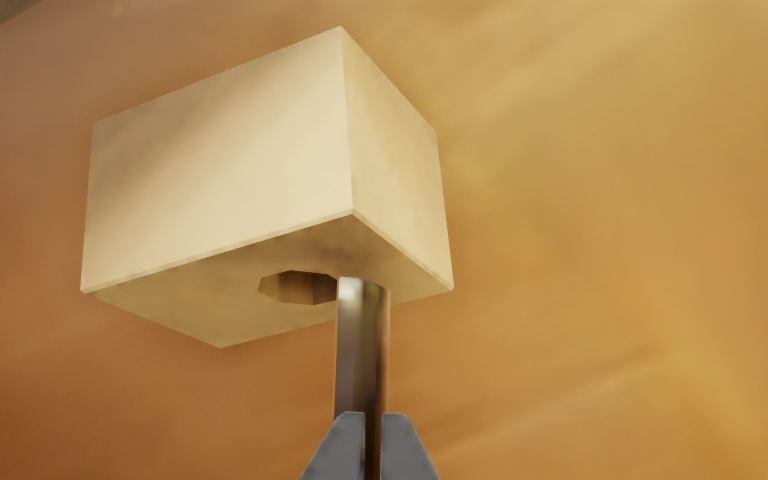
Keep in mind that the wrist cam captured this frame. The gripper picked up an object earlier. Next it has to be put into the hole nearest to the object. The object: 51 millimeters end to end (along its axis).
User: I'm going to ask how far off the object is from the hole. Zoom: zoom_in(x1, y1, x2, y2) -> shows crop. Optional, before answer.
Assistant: zoom_in(130, 70, 540, 480)
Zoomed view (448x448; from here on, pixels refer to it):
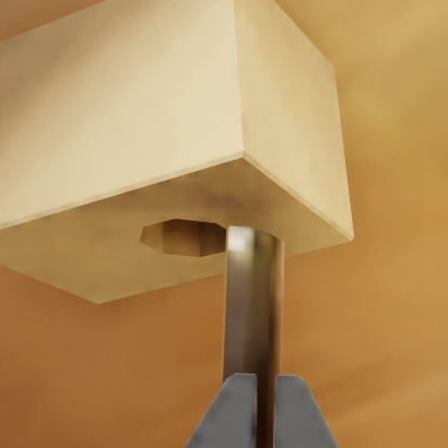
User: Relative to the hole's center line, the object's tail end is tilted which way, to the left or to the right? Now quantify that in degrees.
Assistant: left, 5 degrees
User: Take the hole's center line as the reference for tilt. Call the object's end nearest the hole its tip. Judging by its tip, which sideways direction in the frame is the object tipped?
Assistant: Right
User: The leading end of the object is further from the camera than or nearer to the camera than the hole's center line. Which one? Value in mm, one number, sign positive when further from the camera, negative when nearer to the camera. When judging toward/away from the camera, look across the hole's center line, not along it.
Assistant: -11
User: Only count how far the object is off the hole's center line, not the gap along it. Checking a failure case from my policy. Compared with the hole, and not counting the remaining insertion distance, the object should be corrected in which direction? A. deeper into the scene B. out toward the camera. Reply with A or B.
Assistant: A
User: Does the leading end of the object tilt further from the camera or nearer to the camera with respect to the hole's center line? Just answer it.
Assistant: nearer
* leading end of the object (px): (255, 232)
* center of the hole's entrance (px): (188, 238)
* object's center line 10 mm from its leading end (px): (253, 309)
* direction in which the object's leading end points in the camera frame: [0.02, -0.95, 0.32]
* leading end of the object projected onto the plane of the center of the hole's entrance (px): (253, 202)
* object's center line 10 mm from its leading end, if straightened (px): (260, 306)
